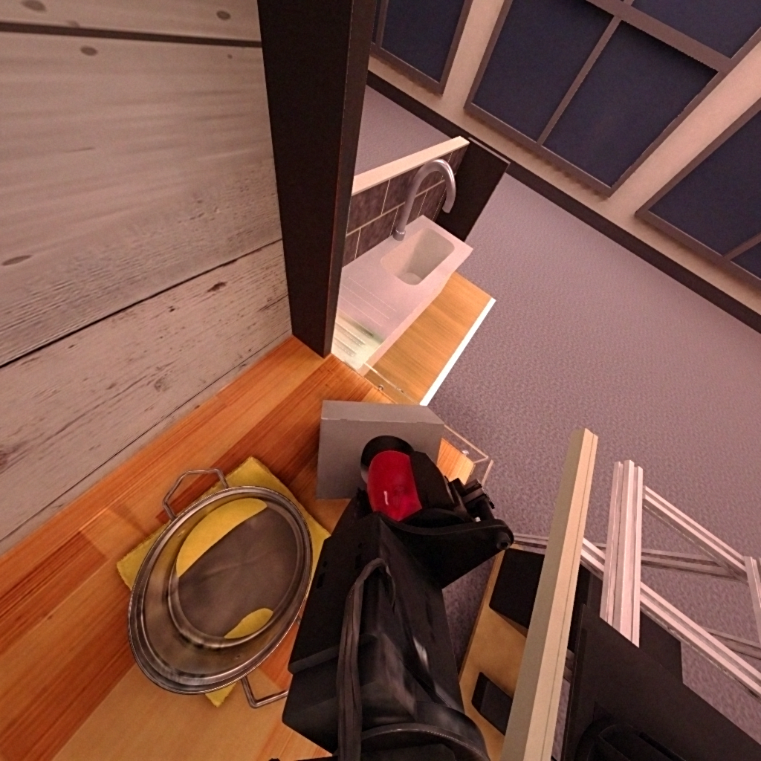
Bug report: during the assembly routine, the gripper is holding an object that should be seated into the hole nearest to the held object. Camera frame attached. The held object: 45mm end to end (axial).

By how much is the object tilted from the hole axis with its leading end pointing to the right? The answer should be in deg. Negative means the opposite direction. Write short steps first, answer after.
Leading end at (394, 476)
30 mm back along its center line: (396, 509)
If it were straight, that would be at (407, 507)
The difference has a component of 10.8 px to the left
At about 1.69 px/mm, that's 10.8 / 1.69 = 6.4 mm
Its rear end leans asin(6.4 / 30) = 12° that way, so its leading end points to the right
Final answer: 12
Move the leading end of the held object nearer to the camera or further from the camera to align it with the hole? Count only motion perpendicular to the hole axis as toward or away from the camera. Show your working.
Leading end at (394, 476), hole at (387, 462)
Gap along the axis ≈ 10.8 mm
Pushed straight in, it lands at (391, 467)
Its miss has a component of 6.9 px further from the camera
Scale that way ≈ 1.14 px/mm
Offset = 6.9 / 1.14 = 6.1 mm
Final answer: Nearer
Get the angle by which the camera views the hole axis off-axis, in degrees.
35°
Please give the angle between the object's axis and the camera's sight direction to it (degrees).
37°
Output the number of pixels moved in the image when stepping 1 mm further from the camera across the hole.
1.2
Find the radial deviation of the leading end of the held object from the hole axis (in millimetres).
6.1 mm
